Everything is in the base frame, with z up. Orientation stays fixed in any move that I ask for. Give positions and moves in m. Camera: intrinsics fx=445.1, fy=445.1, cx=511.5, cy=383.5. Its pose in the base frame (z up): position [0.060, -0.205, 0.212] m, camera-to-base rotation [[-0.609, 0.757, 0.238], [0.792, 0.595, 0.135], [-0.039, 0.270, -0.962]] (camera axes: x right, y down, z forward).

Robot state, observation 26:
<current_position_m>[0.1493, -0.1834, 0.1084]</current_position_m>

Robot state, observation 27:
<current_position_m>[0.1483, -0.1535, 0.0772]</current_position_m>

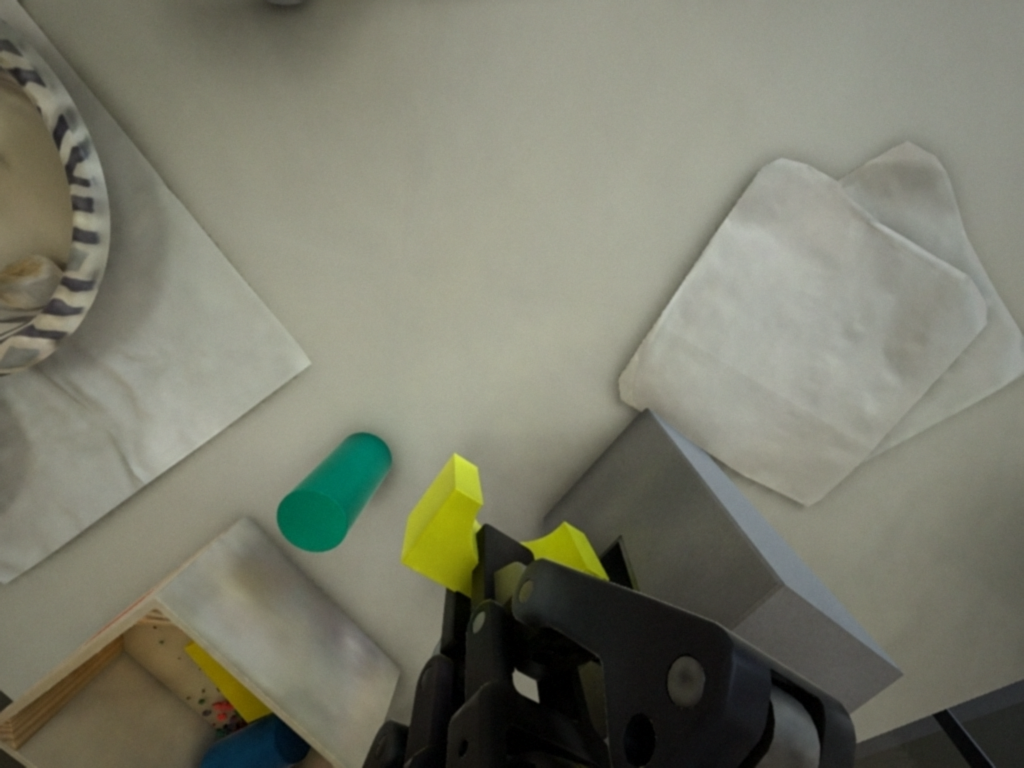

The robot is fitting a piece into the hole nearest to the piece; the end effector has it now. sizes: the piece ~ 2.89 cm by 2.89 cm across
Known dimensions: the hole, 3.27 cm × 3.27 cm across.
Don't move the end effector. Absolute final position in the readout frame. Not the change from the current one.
[0.1483, -0.1535, 0.0772]
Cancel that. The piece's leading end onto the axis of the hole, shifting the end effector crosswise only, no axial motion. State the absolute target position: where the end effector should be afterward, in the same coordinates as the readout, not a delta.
[0.1441, -0.1535, 0.0840]
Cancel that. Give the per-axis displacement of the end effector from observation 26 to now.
[-0.0010, 0.0299, -0.0312]
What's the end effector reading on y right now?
-0.1535
